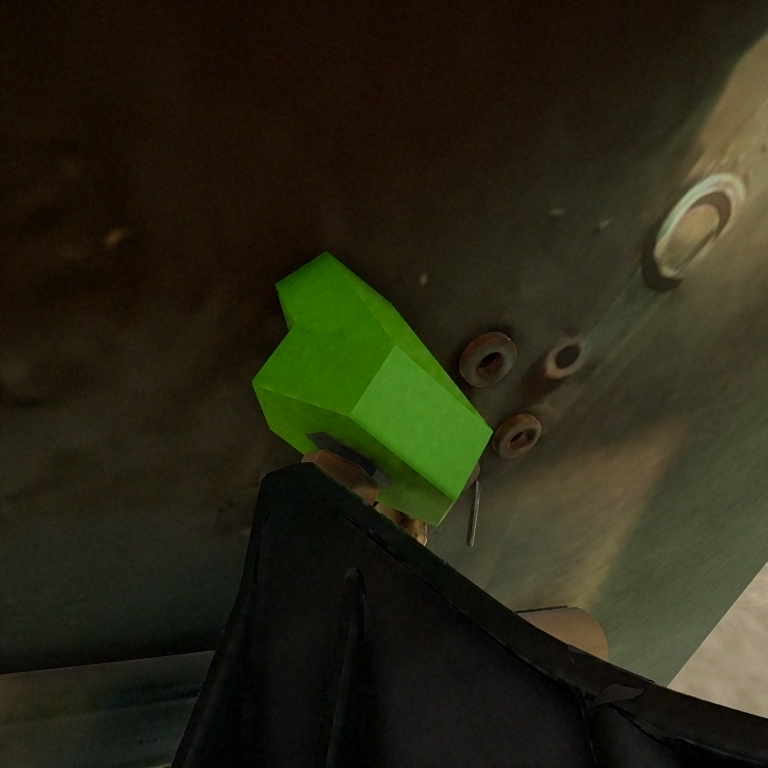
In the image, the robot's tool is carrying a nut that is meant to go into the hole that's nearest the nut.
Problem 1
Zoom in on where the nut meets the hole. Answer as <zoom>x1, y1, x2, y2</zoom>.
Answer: <zoom>300, 370, 450, 520</zoom>
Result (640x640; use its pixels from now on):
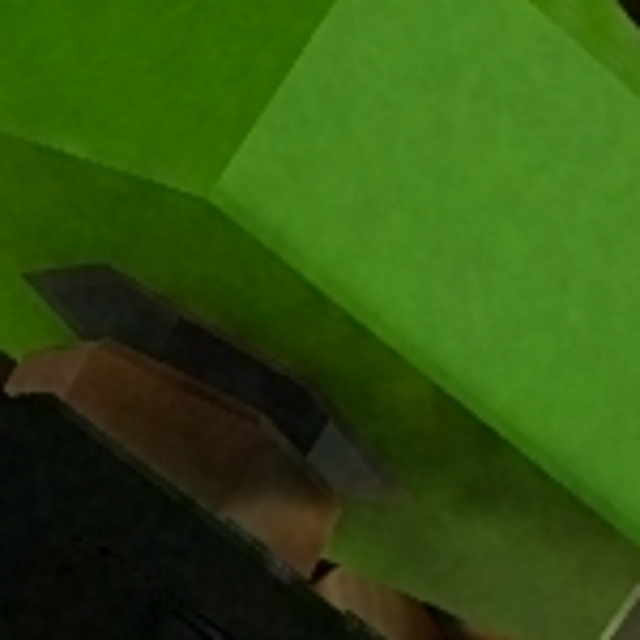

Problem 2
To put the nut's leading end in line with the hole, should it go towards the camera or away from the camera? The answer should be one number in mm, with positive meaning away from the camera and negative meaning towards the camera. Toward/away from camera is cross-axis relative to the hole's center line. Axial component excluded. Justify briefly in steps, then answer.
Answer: Leading end at (190, 414), hole at (213, 385)
Gap along the axis ≈ 2.5 mm
Pushed straight in, it lands at (214, 376)
Its miss has a component of 8.4 px towards the camera
Scale that way ≈ 4.47 px/mm
Offset = 8.4 / 4.47 = 1.9 mm
Answer: 1.9

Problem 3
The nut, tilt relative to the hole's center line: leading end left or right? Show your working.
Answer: Leading end at (190, 414)
10 mm back along its center line: (101, 582)
If it were straight, that would be at (88, 574)
The difference has a component of 15.1 px right
At about 19.24 px/mm, that's 15.1 / 19.24 = 0.8 mm
Its tail end leans asin(0.8 / 10) = 5° that way, so its leading end points left
Answer: Left

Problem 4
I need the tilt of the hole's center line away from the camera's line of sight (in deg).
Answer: 76

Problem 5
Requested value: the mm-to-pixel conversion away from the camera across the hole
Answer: 4.4
